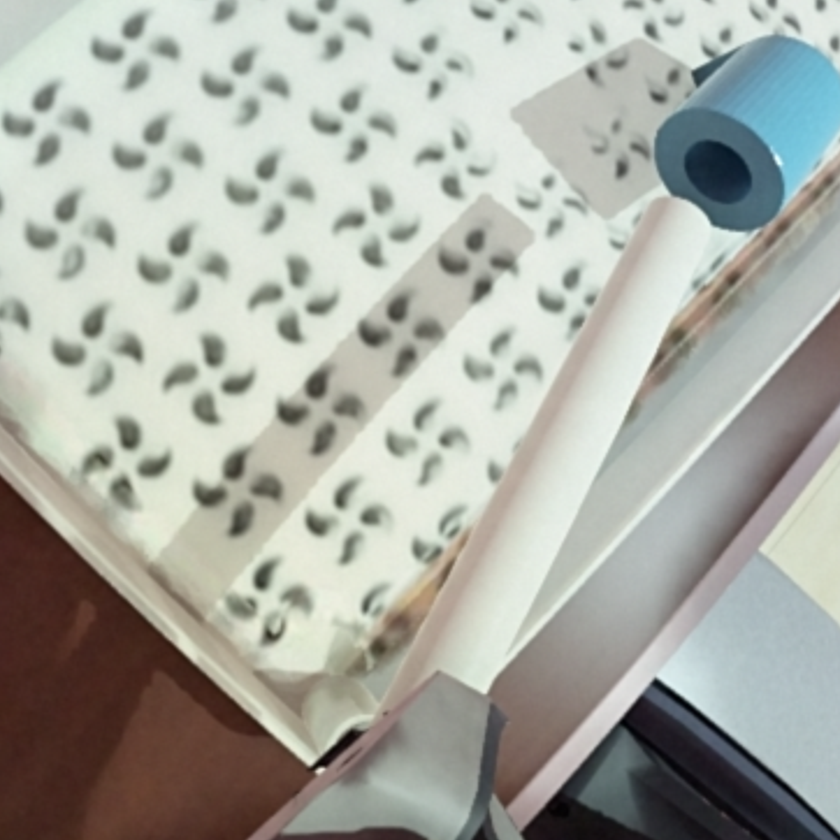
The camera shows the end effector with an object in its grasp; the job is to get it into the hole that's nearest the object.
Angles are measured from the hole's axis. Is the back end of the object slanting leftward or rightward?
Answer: It slants rightward.
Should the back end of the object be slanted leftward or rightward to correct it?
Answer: It should be slanted leftward.
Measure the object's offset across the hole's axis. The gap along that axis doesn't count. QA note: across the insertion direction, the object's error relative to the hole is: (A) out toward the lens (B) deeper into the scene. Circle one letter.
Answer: B
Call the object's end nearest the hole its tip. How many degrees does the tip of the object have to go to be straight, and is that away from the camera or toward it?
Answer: 3°, away from the camera
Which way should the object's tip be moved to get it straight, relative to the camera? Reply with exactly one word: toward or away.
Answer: away
